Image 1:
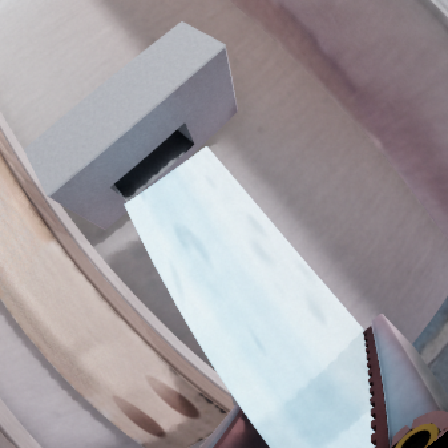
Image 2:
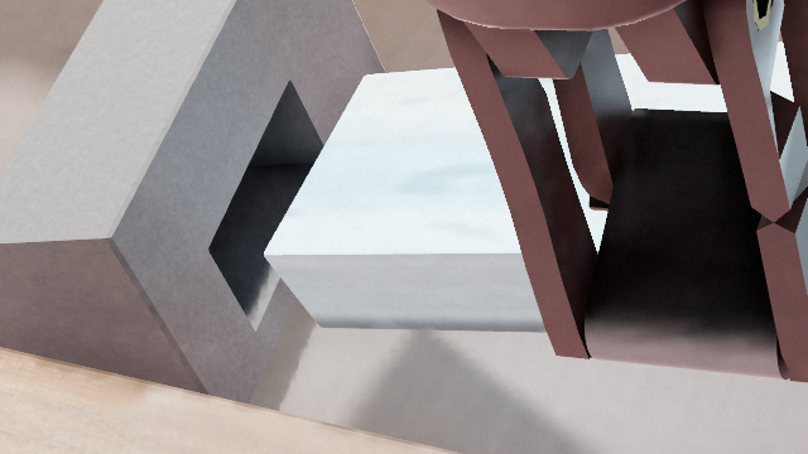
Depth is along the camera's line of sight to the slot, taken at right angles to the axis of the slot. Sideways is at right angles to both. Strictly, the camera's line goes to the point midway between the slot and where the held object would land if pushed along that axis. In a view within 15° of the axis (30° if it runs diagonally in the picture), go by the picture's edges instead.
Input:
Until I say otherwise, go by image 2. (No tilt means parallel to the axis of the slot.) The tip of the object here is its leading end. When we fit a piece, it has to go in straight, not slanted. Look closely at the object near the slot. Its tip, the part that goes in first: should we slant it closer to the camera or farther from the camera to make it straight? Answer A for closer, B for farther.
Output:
A
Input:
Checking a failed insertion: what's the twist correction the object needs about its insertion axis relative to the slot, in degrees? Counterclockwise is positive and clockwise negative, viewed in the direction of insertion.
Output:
-3°
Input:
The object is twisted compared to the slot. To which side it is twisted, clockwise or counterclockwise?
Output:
Counterclockwise
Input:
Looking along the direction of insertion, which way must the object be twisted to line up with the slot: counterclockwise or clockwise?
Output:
clockwise
